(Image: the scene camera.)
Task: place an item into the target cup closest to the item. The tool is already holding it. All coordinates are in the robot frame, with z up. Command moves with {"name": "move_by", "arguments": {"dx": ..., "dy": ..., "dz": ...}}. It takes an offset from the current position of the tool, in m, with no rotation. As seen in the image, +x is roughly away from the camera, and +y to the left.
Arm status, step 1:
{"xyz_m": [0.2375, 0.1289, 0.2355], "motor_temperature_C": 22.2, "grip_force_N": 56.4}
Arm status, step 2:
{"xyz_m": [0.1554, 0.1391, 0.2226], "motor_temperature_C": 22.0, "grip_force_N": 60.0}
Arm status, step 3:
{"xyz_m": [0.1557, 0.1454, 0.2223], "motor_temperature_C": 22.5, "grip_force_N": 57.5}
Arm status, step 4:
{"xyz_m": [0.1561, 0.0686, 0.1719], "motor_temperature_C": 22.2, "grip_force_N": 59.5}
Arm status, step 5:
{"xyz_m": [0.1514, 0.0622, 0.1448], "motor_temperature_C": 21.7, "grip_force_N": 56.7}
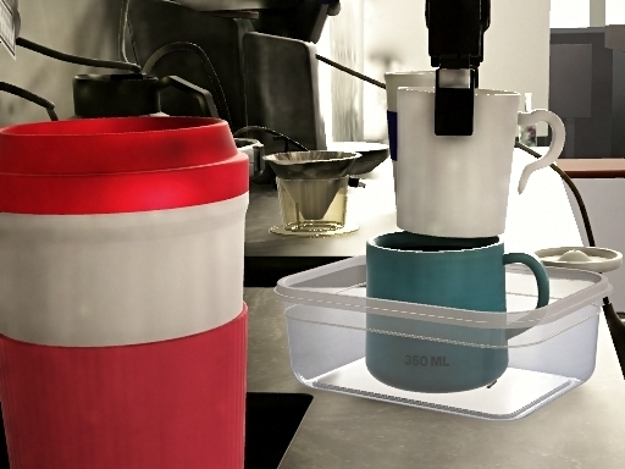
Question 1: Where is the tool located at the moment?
[0.1514, 0.0622, 0.1448]
